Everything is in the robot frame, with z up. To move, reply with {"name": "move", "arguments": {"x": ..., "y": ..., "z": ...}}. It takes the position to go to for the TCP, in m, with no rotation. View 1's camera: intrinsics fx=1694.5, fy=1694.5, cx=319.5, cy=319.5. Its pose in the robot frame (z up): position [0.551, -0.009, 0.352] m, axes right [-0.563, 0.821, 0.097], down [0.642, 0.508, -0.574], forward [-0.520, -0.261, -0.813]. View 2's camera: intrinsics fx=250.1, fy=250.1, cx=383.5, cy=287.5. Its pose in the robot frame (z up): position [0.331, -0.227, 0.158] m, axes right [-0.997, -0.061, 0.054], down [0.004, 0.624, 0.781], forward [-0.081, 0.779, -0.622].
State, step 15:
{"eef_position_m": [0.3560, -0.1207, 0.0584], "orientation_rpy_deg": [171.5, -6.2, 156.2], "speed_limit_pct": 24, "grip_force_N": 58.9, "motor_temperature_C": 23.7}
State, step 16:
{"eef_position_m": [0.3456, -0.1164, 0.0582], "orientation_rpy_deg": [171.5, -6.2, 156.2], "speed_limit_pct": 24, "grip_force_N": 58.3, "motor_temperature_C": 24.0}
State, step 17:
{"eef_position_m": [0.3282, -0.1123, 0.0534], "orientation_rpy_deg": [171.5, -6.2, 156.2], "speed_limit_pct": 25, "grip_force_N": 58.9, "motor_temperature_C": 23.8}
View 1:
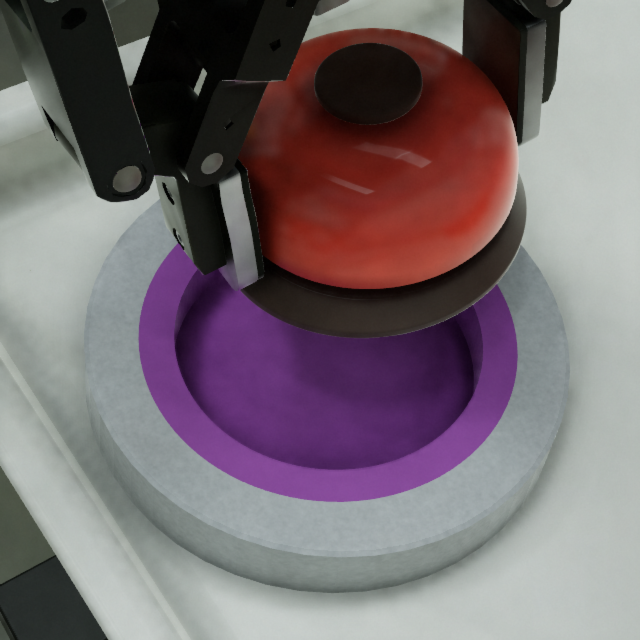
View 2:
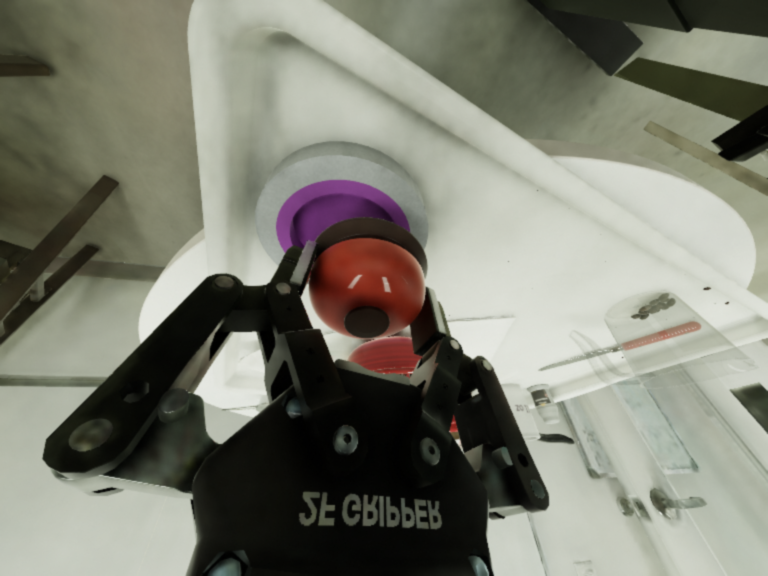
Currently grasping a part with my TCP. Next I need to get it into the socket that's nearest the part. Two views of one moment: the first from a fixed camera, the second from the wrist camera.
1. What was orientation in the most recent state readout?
[171.5, -6.2, 156.2]
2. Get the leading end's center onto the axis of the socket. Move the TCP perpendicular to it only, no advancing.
{"name": "move", "arguments": {"x": 0.3439, "y": -0.1090, "z": 0.0534}}
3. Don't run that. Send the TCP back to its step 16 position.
{"name": "move", "arguments": {"x": 0.3456, "y": -0.1164, "z": 0.0582}}
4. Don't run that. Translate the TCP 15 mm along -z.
{"name": "move", "arguments": {"x": 0.3282, "y": -0.1123, "z": 0.0384}}
